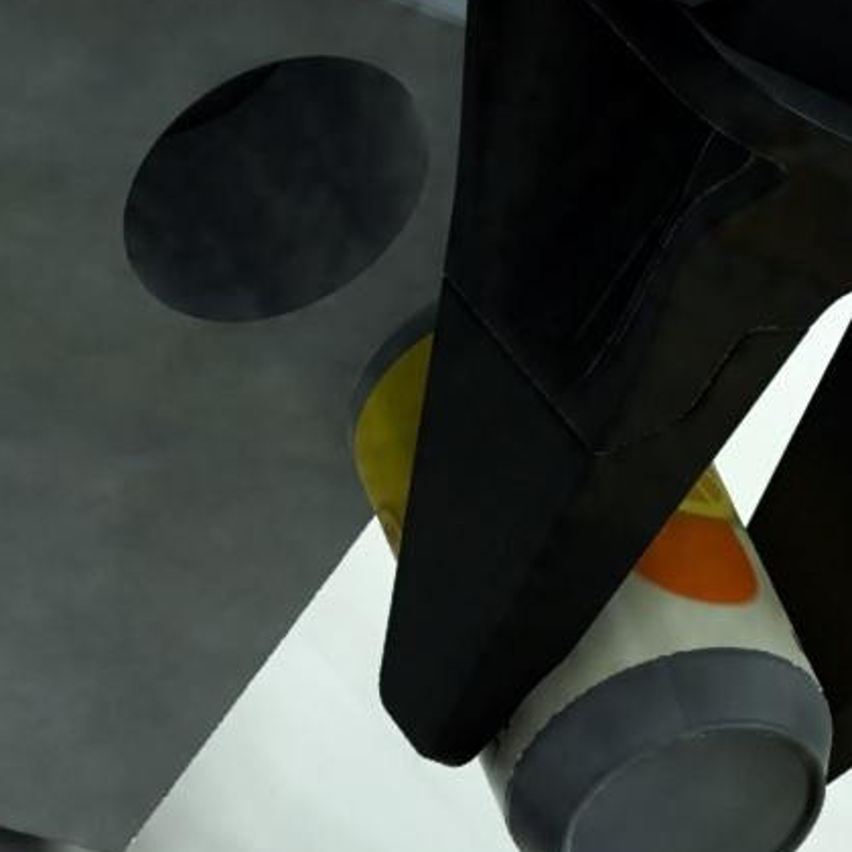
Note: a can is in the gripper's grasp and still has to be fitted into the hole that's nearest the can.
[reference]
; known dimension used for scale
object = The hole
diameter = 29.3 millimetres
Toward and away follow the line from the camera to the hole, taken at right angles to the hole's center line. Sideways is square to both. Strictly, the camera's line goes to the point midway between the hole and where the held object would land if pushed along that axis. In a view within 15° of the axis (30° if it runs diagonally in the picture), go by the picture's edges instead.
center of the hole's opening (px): (277, 190)
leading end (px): (496, 382)
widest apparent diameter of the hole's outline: 330 px
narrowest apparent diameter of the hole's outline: 236 px
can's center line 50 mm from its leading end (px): (679, 802)
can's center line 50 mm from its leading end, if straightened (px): (733, 758)
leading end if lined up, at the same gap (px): (371, 344)
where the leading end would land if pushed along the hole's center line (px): (400, 229)
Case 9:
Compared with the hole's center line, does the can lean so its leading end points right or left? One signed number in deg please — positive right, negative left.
6
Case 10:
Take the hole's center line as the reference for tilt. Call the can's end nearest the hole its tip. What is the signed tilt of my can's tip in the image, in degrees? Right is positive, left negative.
6°
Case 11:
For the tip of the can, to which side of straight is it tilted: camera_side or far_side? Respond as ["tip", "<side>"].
["tip", "camera_side"]
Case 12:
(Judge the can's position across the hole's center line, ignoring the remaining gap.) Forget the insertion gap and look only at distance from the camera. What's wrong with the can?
Too far from the camera.
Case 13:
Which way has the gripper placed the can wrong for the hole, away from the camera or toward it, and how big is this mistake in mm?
Away from the camera, 12 mm.
